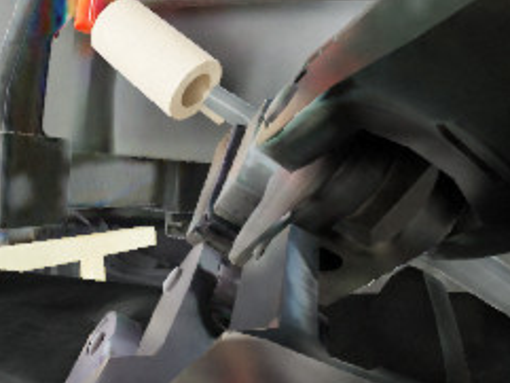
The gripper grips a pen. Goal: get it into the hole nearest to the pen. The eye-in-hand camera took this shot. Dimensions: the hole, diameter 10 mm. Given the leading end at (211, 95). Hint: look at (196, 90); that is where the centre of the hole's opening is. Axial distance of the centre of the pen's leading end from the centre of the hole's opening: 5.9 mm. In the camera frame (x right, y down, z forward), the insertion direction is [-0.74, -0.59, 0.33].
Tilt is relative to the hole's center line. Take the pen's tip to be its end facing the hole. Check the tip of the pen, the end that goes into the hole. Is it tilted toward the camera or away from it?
Toward the camera
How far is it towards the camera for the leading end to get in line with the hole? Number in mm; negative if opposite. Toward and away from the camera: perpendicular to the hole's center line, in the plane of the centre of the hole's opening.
-4
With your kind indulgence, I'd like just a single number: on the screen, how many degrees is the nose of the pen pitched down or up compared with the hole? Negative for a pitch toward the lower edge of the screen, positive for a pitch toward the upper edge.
-5°
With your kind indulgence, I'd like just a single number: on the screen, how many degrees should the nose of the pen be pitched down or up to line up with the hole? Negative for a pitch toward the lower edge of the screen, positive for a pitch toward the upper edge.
+5°
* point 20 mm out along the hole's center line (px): (255, 139)
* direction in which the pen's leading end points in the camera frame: [-0.83, -0.55, 0.12]
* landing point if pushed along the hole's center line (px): (193, 81)
